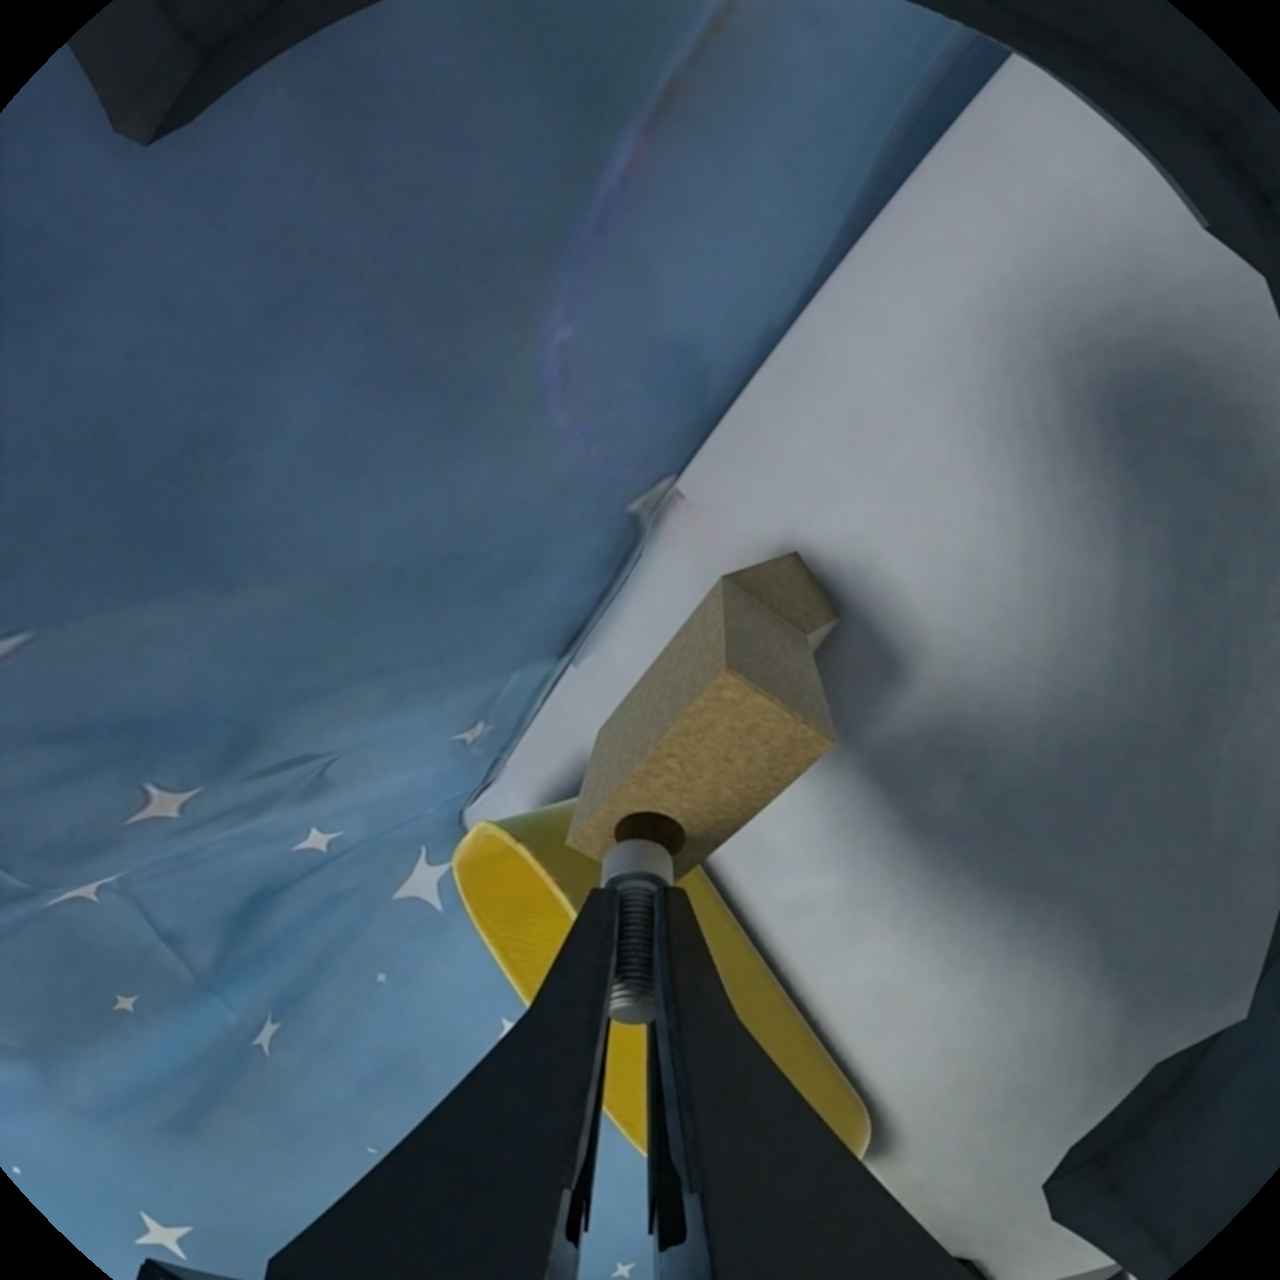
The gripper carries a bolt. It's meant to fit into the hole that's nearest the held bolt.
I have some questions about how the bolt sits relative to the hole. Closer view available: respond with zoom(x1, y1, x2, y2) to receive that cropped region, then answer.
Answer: zoom(490, 730, 790, 1030)
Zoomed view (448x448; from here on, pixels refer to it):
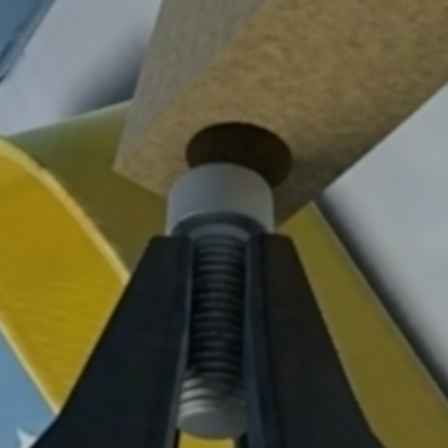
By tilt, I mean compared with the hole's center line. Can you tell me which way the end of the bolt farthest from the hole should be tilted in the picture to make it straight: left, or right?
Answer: Left
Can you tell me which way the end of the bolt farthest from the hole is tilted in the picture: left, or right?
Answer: Right
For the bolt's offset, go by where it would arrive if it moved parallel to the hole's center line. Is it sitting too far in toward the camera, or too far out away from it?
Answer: Too far out away from it
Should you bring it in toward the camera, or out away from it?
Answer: In toward the camera
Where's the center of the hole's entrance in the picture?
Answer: (238, 159)
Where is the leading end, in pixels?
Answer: (220, 194)
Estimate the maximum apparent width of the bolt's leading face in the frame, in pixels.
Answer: 102 px
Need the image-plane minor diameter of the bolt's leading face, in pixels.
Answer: 65 px
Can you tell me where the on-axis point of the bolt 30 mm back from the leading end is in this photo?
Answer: (213, 403)
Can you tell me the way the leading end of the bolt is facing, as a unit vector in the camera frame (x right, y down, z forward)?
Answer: [0.02, -0.46, 0.89]
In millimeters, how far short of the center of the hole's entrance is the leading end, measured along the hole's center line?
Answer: 4 mm
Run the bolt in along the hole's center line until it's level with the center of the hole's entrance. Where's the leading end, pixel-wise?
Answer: (224, 173)
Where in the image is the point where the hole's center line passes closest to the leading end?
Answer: (235, 181)
